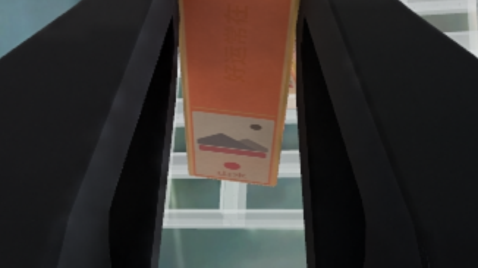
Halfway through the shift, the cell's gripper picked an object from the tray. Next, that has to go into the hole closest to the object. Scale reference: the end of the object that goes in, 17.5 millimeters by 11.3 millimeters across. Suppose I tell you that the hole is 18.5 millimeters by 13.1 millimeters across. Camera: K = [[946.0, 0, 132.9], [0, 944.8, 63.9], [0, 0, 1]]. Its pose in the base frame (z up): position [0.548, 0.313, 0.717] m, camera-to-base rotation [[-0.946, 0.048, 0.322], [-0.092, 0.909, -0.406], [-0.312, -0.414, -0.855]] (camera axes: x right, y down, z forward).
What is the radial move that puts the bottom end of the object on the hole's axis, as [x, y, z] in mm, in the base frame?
[-0.1, -4.1, 0.0]

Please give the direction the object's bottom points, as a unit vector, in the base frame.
[0.23, 0.10, -0.97]

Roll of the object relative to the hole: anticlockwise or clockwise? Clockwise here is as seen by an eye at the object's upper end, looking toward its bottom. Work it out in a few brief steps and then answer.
Across its bottom, its midline runs from (191, 151) to (279, 162)
Matched to the hole, that would run from (191, 153) to (279, 159)
So it's rolled about 4° clockwise
=> clockwise

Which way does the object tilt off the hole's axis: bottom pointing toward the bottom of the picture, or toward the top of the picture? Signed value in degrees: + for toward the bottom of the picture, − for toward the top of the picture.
4

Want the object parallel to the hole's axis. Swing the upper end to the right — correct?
no

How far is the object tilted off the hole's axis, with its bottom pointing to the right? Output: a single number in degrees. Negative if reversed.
-14

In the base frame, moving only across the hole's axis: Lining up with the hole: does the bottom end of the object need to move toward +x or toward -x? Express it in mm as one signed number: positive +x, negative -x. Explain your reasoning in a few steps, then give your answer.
Move to the right ≈ 0.5 mm, along [-1.00, -0.10, 0.00]
Move toward the bottom of the picture ≈ -4.1 mm, along [-0.10, 1.00, 0.00]
x: 0.5 × -1.0 + -4.1 × -0.1 = -0.1 mm
=> -0.1

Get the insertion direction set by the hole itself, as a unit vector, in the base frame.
[0.00, 0.00, -1.00]

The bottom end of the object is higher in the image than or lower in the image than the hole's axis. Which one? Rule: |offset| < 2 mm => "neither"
lower

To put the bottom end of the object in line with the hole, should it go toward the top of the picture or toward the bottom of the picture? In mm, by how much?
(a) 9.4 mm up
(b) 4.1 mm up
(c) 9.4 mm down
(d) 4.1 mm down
b
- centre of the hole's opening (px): (264, 181)
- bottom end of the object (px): (235, 156)
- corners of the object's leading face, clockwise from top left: (195, 126), (281, 136), (276, 188), (187, 176)
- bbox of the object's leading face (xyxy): [187, 126, 281, 188]
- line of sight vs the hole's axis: 21°
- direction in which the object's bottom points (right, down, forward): [0.08, 0.50, 0.86]
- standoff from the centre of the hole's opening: 28.7 mm
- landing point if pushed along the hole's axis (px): (263, 198)
